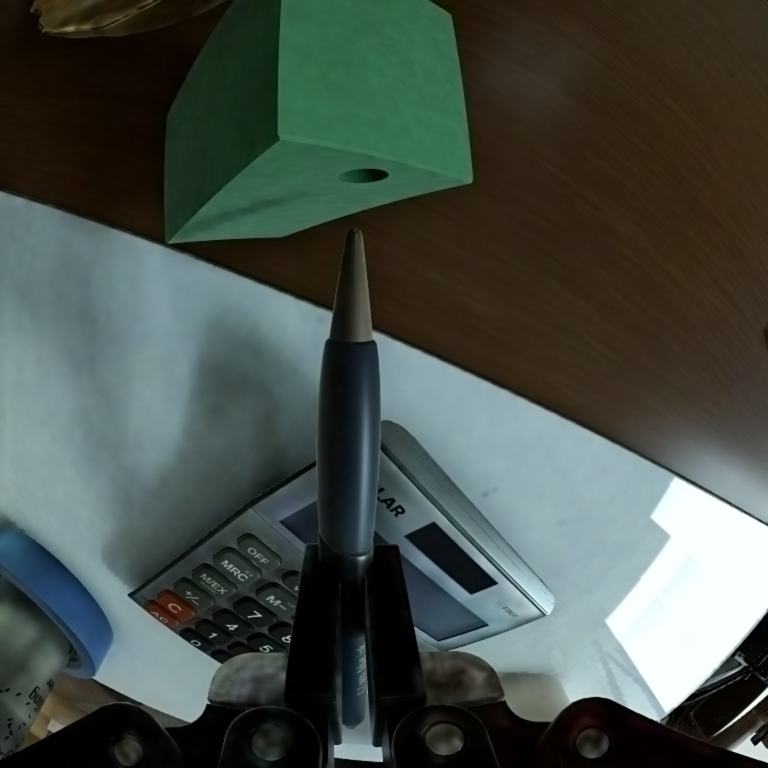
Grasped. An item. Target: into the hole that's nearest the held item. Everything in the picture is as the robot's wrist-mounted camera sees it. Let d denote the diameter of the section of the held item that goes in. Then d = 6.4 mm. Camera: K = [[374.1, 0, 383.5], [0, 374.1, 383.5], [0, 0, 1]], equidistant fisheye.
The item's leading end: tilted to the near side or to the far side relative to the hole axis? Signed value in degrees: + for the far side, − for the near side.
-1
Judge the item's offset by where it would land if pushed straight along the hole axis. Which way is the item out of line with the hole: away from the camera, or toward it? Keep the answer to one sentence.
It is out of line away from the camera.
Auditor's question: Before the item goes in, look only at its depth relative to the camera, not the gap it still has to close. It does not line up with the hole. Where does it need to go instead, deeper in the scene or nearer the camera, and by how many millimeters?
Nearer the camera, 2.5 mm
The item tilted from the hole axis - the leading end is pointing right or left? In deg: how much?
Right, 7 deg
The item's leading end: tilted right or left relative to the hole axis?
Right
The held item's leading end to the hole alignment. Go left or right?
Right
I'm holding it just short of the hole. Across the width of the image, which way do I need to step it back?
To the right.
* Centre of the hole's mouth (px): (363, 176)
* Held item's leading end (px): (354, 228)
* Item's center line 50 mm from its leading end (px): (344, 523)
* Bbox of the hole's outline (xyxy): [337, 168, 388, 183]
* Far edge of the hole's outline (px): (363, 183)
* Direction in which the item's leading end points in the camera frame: [0.06, -0.96, -0.26]
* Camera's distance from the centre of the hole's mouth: 5.5 cm
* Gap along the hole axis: 7.3 mm
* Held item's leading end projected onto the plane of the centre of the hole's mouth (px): (352, 181)
